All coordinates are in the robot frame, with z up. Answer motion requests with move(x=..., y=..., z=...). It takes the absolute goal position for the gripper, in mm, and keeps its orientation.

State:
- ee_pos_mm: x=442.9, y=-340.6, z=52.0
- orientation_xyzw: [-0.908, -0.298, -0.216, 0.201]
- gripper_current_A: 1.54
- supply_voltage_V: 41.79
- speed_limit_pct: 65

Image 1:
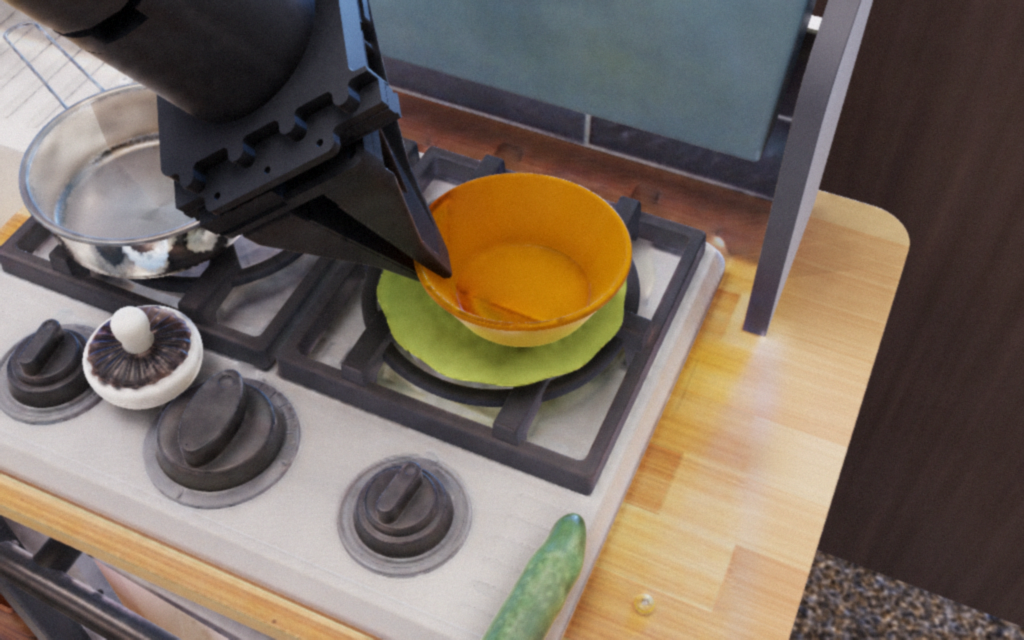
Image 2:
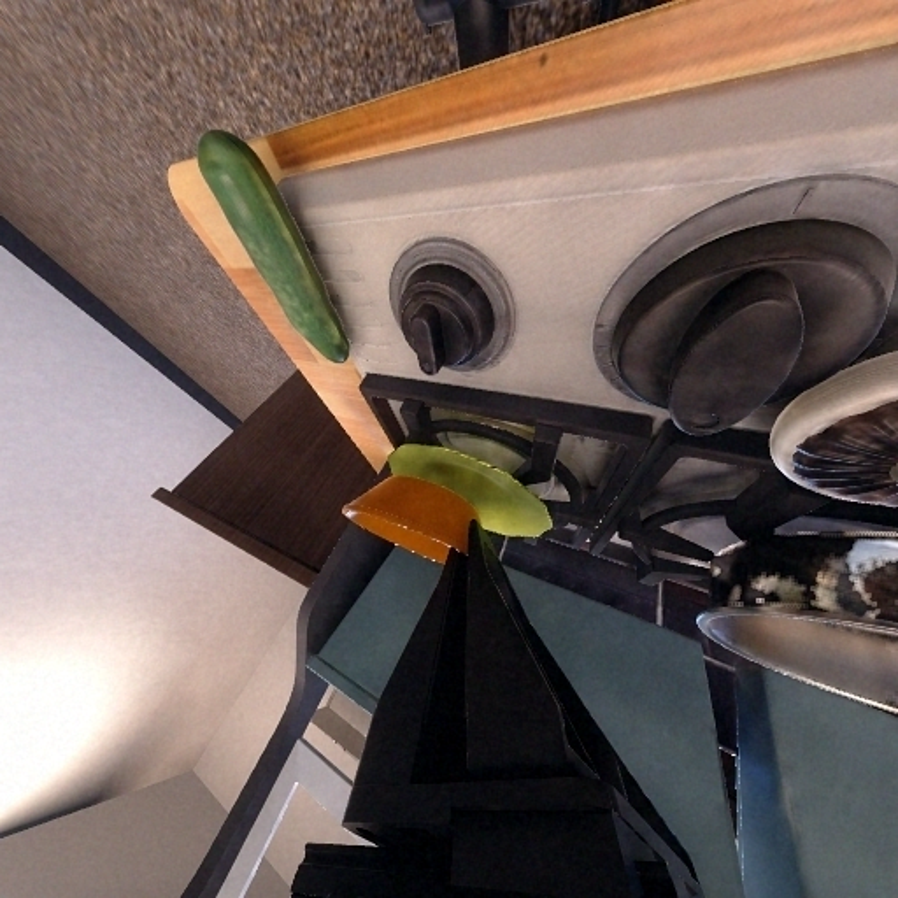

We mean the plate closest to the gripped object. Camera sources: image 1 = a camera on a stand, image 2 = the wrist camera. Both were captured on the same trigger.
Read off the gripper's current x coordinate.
442.9
